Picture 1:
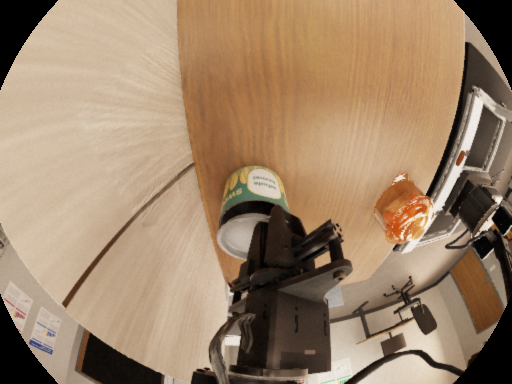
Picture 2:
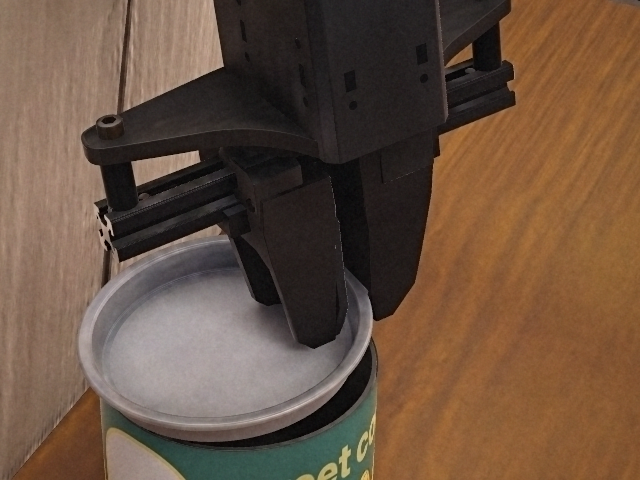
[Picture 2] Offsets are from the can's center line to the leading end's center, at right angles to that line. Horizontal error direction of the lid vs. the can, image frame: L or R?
L
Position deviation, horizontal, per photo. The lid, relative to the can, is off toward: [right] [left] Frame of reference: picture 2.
Left
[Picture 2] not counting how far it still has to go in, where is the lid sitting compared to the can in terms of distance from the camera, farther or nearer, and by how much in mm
nearer, 4.0 mm
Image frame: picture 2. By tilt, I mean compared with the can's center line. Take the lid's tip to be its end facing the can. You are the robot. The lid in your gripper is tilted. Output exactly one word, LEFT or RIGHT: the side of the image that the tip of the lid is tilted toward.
RIGHT
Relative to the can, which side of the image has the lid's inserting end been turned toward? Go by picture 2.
Right
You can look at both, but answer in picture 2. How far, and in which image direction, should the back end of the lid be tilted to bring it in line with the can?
5.7° to the right
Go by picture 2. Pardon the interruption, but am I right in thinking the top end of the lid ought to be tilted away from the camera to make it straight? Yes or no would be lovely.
Yes
